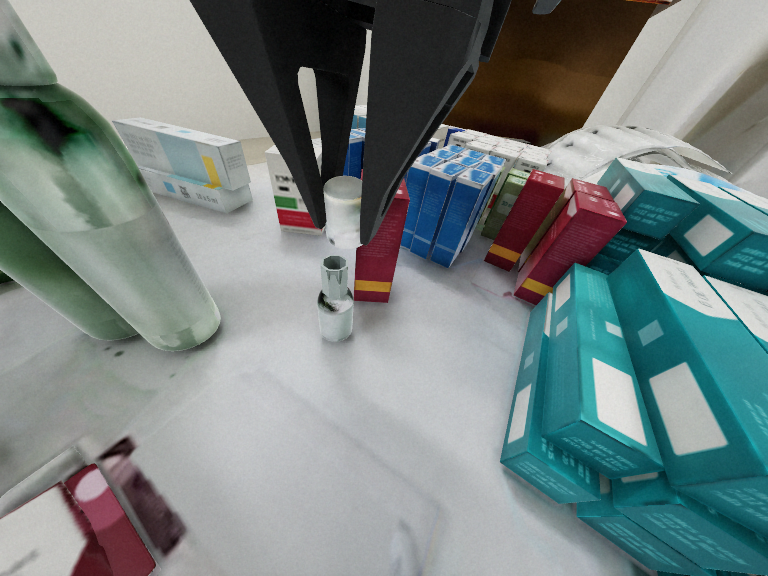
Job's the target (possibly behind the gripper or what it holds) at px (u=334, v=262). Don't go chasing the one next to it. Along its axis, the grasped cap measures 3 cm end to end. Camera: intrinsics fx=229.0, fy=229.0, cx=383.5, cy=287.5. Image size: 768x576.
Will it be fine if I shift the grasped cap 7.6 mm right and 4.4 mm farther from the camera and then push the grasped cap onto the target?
No. That move goes the wrong way. Swing the grasped cap's rear end 4 degrees right and 15 degrees farther from the camera, pivoting on its lower end. Shift the grasped cap 7.6 mm left and 4.4 mm farther from the camera. Then slide it straight on.
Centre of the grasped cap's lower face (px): [348, 235]
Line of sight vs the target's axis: 52 degrees
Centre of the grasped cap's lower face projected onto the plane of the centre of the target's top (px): [347, 267]
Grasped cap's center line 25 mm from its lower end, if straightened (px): [349, 188]
